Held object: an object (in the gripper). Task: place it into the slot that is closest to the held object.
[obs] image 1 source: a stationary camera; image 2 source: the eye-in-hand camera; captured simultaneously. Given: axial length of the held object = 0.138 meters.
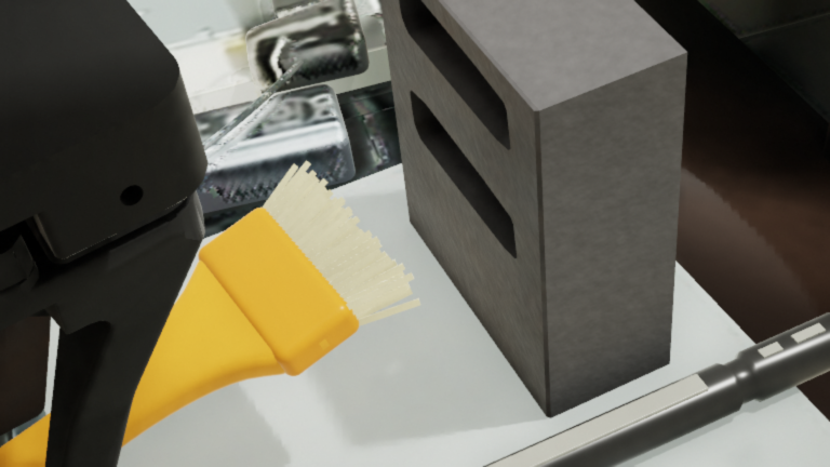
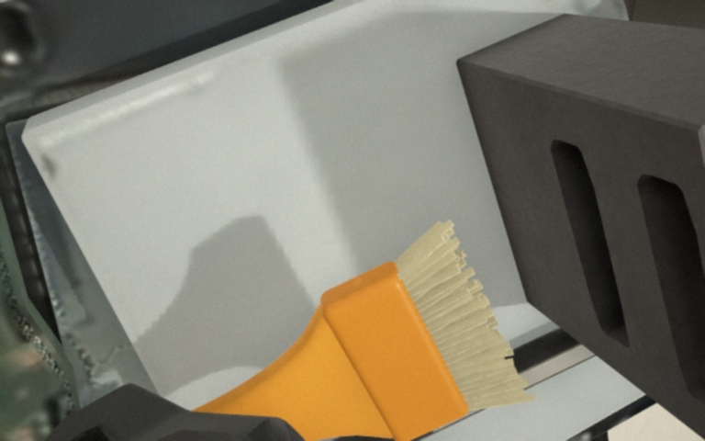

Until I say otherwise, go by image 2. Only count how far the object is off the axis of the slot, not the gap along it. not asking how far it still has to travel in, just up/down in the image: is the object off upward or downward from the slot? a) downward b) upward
a
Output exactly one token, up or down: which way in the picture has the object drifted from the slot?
down
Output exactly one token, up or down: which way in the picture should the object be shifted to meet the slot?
up
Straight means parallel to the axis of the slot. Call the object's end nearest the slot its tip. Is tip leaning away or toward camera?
toward
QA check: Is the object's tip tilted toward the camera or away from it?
The tip is tilted 15° toward the camera.
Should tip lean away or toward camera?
away
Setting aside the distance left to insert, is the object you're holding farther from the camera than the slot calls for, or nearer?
Farther
